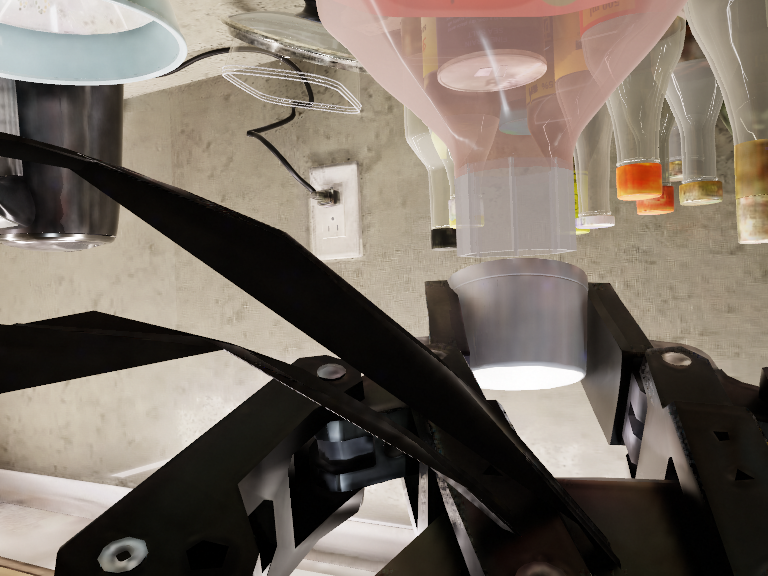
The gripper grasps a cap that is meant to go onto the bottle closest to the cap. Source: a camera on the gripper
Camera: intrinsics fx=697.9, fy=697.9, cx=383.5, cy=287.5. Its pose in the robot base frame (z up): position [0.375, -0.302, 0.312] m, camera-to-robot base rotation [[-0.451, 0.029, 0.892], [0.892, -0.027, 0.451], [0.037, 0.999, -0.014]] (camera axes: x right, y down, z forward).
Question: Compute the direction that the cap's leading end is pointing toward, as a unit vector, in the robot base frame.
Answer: [0.25, 0.19, -0.95]
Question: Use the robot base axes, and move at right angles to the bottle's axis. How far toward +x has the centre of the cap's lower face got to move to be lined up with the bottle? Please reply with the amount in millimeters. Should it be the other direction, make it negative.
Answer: -2
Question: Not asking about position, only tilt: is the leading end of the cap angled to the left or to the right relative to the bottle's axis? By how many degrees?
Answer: 0°
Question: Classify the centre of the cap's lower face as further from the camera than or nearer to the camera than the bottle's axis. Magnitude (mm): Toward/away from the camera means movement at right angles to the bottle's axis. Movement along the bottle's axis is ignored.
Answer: Unclear from this view: somewhere between 2 mm nearer and 16 mm further. A closer look or another angle would help.
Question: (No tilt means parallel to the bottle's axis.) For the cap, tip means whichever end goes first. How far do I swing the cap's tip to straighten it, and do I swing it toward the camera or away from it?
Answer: 18°, toward the camera
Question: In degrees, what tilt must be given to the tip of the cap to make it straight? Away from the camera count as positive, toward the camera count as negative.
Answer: -18°
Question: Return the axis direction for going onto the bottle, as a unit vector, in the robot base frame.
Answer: [0.00, 0.00, -1.00]
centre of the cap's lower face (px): (515, 281)
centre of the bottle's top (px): (515, 253)
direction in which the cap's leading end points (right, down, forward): [0.02, -0.95, 0.32]
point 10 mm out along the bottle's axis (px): (517, 296)
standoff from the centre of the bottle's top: 7 mm
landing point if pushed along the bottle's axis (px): (514, 254)
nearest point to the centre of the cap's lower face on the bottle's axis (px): (516, 281)
